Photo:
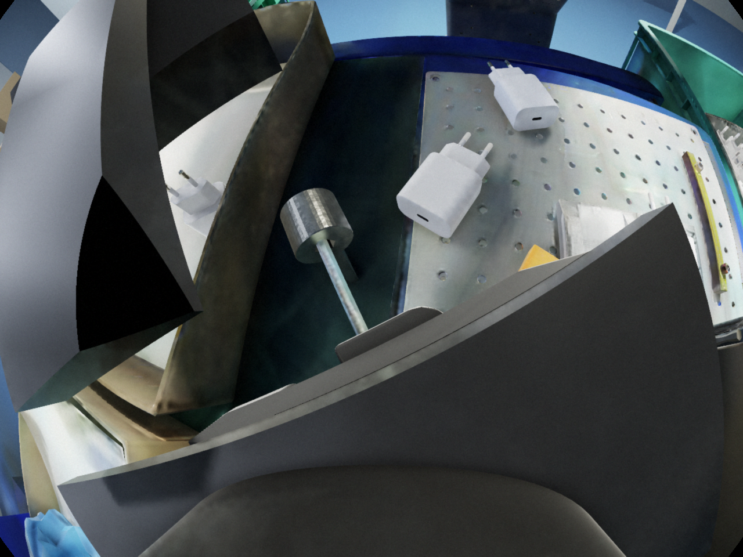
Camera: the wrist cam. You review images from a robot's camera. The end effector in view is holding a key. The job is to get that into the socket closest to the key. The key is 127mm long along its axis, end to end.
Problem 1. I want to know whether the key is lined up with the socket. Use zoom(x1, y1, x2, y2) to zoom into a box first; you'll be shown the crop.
zoom(260, 210, 360, 310)
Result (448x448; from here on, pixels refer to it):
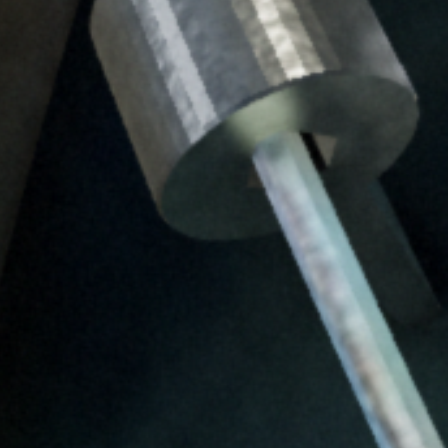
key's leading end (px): (275, 145)
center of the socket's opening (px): (291, 162)
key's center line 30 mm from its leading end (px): (389, 399)
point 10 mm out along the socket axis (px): (326, 238)
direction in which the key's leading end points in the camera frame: [-0.42, -0.86, 0.30]
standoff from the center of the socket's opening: 1 mm
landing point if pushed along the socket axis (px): (271, 135)

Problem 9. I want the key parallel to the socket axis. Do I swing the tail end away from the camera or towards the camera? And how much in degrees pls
towards, 1.5°

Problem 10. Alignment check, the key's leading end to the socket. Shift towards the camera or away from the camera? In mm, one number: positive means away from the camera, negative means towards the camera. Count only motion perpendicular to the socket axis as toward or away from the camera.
7

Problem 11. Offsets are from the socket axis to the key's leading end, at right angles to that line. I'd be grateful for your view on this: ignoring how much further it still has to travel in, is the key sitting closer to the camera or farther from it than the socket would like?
closer
